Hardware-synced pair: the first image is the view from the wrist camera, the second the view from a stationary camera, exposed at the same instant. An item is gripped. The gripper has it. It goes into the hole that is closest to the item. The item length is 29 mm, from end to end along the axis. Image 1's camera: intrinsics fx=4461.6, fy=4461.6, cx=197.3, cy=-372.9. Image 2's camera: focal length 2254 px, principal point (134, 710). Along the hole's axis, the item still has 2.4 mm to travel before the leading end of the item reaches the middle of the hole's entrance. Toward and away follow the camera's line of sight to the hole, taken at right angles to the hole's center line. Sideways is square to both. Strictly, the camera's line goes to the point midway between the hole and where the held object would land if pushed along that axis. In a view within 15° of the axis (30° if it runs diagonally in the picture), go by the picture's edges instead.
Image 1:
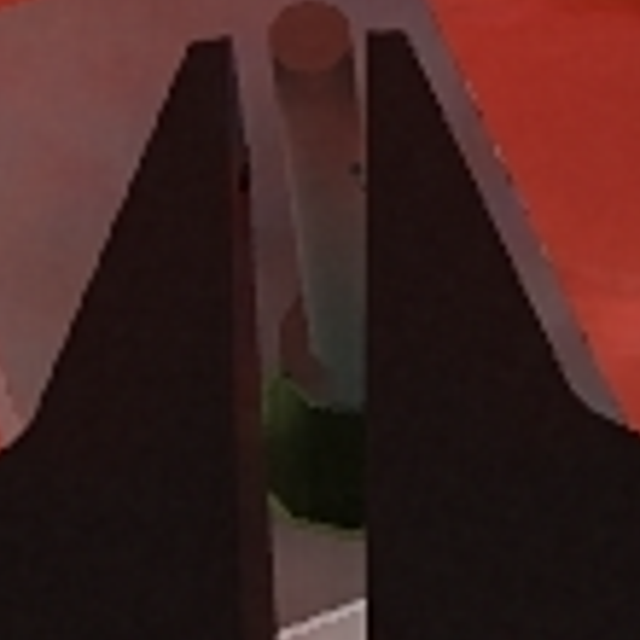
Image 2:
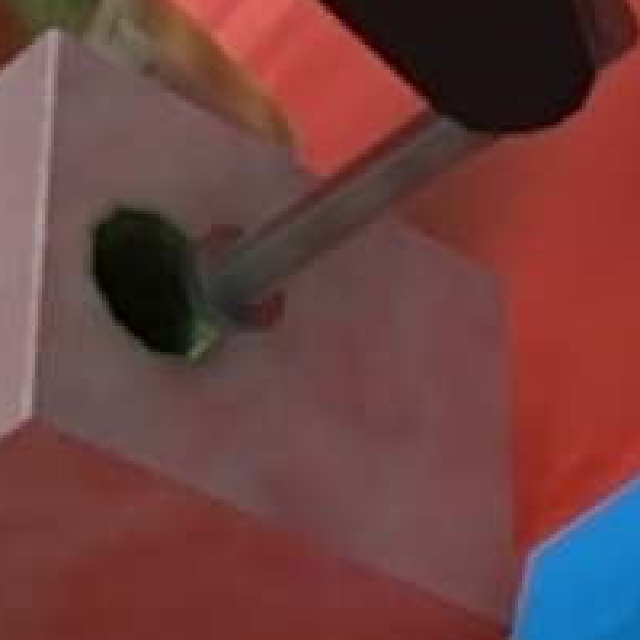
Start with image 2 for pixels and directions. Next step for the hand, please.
Shift the item 2.3 mm up in the image. Then push it straight in.
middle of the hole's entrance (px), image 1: (348, 437)
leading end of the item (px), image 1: (350, 364)
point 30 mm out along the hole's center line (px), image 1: (290, 88)
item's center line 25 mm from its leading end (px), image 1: (315, 83)
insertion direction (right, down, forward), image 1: [0.10, 0.60, 0.79]
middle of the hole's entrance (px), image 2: (156, 282)
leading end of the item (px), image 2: (213, 296)
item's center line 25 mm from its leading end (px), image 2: (553, 60)
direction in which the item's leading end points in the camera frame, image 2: [-0.60, 0.30, 0.75]
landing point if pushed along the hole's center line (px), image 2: (185, 314)
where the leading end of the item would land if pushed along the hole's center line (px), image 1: (354, 389)
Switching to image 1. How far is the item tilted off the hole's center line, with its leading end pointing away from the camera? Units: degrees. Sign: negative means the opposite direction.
1
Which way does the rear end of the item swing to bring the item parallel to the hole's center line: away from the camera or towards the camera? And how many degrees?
away, 1°
